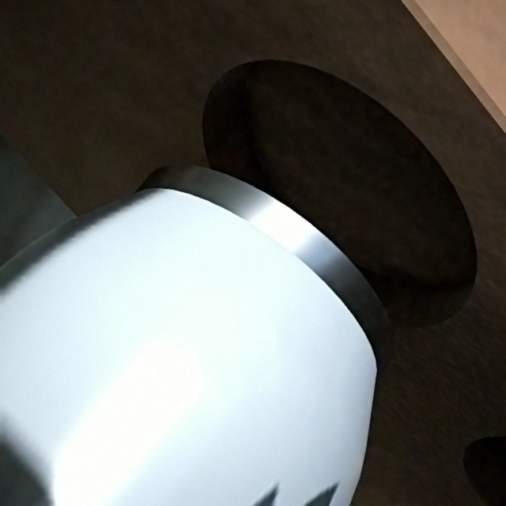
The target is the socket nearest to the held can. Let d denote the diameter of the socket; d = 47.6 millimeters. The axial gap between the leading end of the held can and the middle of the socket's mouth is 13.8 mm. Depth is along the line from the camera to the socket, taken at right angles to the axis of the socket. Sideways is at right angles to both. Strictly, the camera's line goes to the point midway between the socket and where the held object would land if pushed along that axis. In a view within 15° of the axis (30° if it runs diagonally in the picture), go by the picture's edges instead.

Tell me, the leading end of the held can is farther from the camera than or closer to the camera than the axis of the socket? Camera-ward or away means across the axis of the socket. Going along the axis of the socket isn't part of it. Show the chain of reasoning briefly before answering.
Leading end at (257, 280), socket at (320, 210)
Gap along the axis ≈ 13.8 mm
Pushed straight in, it lands at (315, 221)
Its miss has a component of 11.4 px farther from the camera
Scale that way ≈ 3.59 px/mm
Offset = 11.4 / 3.59 = 3.2 mm
Final answer: farther
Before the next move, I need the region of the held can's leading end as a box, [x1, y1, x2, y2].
[141, 164, 394, 374]
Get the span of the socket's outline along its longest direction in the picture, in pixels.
334 px
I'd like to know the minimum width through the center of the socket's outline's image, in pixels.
190 px
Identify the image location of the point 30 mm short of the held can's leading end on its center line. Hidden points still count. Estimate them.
(116, 463)
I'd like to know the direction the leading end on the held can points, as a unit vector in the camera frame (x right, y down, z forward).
[0.57, -0.70, 0.43]
